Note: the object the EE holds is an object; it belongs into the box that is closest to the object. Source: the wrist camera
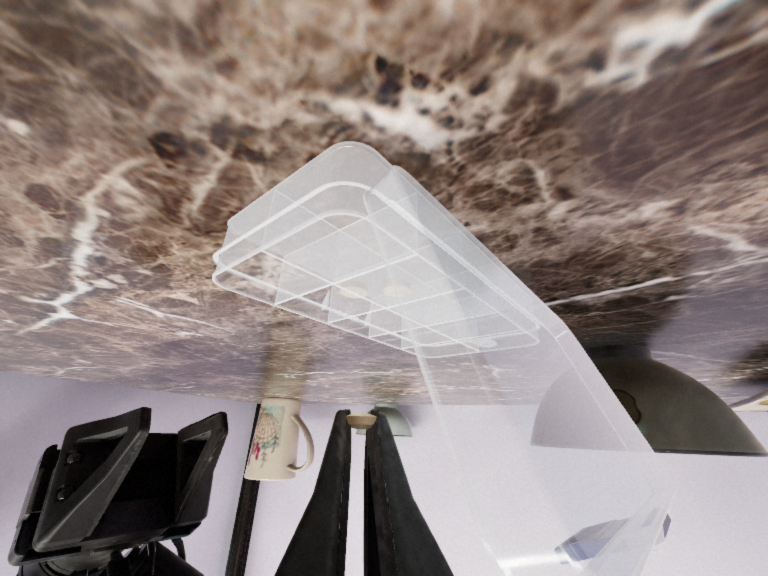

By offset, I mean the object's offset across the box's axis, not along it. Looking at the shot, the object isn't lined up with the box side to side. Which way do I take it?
Right

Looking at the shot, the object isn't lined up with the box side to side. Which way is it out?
Left

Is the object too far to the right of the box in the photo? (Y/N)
N

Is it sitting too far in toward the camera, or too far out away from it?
Too far out away from it

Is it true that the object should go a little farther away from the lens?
No
